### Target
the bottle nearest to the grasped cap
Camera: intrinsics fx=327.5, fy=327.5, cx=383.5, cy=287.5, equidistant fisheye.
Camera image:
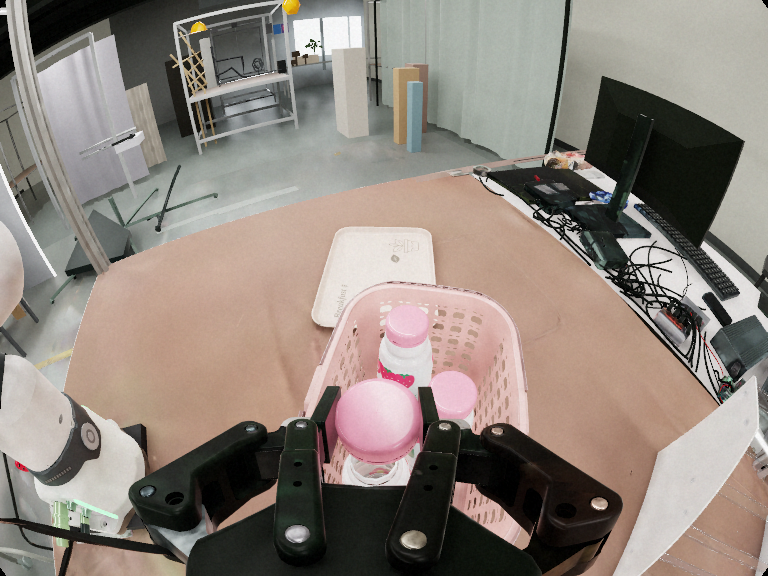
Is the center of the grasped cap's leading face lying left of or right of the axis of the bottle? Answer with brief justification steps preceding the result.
Leading end at (379, 426), bottle at (373, 457)
Gap along the axis ≈ 72.4 mm
Pushed straight on, it lands at (382, 465)
Its miss has a component of 8.0 px right
Scale that way ≈ 1.46 px/mm
Offset = 8.0 / 1.46 = 5.5 mm
=> Right
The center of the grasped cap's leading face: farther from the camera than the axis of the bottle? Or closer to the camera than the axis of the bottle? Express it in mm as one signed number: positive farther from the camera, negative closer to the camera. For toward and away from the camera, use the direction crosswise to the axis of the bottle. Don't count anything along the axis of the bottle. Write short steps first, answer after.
Leading end at (379, 426), bottle at (373, 457)
Gap along the axis ≈ 72.4 mm
Pushed straight on, it lands at (382, 465)
Its miss has a component of 9.3 px closer to the camera
Scale that way ≈ 1.34 px/mm
Offset = 9.3 / 1.34 = 6.9 mm
=> -6.9
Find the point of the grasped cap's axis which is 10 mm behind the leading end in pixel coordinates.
(378, 418)
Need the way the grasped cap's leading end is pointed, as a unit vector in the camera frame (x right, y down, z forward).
[0.04, 0.74, 0.68]
